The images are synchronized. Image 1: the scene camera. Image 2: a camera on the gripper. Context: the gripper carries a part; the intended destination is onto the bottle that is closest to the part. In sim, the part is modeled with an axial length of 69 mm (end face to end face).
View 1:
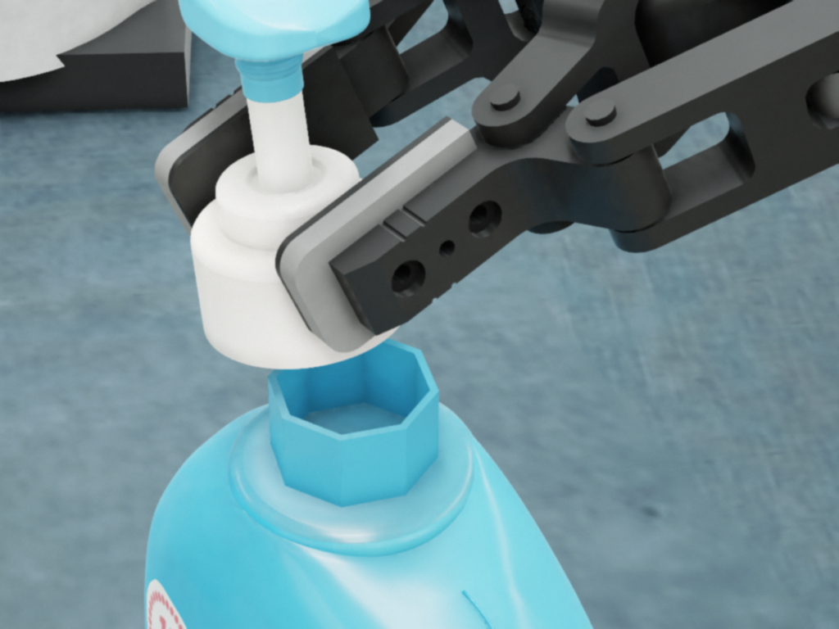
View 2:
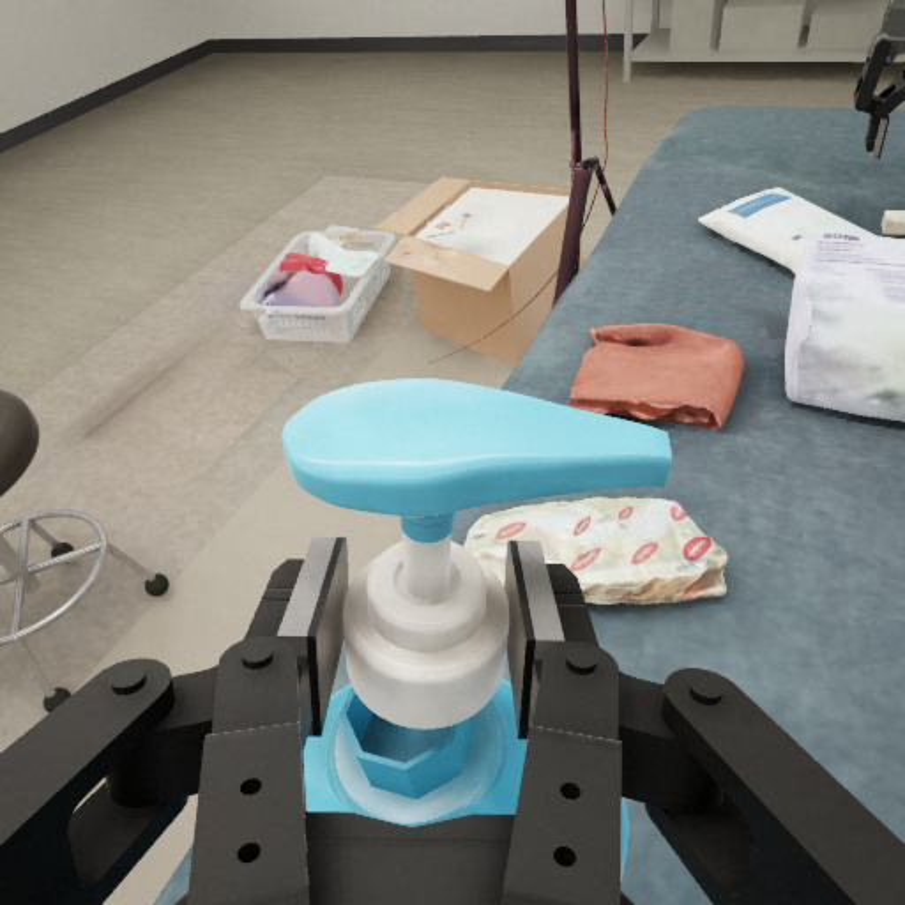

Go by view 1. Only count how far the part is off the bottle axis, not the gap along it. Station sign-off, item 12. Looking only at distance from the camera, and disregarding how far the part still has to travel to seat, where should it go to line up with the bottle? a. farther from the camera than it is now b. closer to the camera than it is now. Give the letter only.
b
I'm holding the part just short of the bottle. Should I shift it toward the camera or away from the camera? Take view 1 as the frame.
I should shift it toward the camera.
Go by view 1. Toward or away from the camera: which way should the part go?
Toward the camera
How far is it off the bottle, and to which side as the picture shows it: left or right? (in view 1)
7.9 mm to the left
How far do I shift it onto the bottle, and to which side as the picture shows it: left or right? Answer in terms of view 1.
7.9 mm to the right
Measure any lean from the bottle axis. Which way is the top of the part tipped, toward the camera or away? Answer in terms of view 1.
away
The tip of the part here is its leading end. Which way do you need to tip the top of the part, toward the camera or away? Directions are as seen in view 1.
toward
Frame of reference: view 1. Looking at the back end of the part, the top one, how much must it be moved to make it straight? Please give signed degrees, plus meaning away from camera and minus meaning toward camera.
-7°
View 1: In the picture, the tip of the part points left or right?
right
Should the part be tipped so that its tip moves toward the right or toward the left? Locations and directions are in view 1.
Its tip should move toward the left.
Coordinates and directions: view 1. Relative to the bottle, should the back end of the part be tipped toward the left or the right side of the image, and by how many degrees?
Toward the right side, 5 degrees
